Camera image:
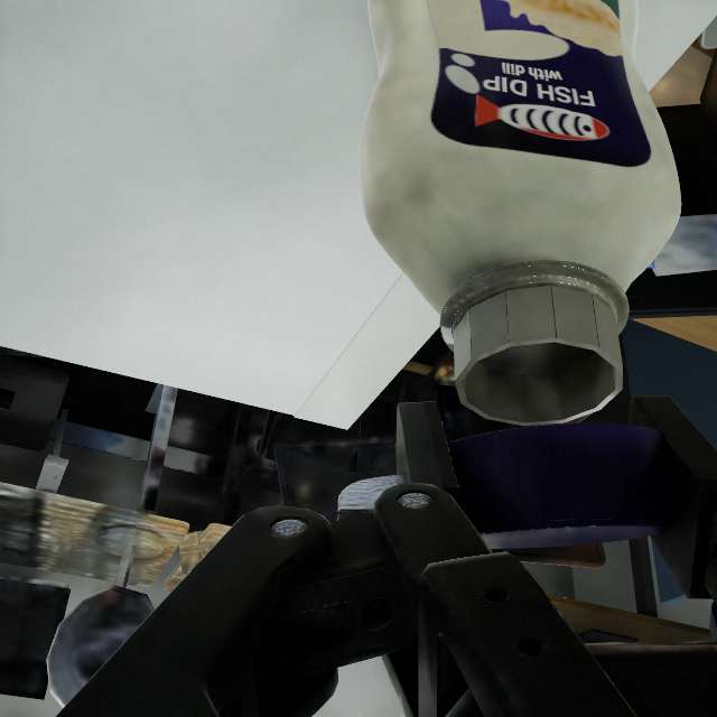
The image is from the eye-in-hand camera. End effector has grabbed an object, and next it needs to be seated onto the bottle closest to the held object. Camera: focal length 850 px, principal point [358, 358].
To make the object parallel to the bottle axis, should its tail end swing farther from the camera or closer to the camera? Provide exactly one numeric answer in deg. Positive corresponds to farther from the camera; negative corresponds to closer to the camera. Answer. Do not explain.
-16
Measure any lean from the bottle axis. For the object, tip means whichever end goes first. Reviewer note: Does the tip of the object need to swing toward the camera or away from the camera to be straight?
The tip needs to swing 16° away from the camera.
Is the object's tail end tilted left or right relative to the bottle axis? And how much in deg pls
1° right
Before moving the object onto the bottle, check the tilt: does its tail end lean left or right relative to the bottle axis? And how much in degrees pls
1° right
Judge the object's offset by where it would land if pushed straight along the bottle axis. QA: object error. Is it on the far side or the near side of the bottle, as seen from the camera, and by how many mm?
Near side, 14.3 mm
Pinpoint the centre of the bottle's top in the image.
[538, 385]
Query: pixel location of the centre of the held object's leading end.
[543, 445]
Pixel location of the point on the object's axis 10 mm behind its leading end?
[548, 499]
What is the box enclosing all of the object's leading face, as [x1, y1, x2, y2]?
[432, 420, 660, 465]
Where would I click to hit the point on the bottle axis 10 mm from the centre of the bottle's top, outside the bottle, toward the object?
[542, 427]
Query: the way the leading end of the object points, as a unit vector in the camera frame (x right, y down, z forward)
[-0.03, -0.96, 0.29]
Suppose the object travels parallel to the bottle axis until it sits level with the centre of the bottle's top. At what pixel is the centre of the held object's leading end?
[535, 348]
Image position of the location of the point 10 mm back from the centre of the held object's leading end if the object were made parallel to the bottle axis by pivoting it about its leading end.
[547, 495]
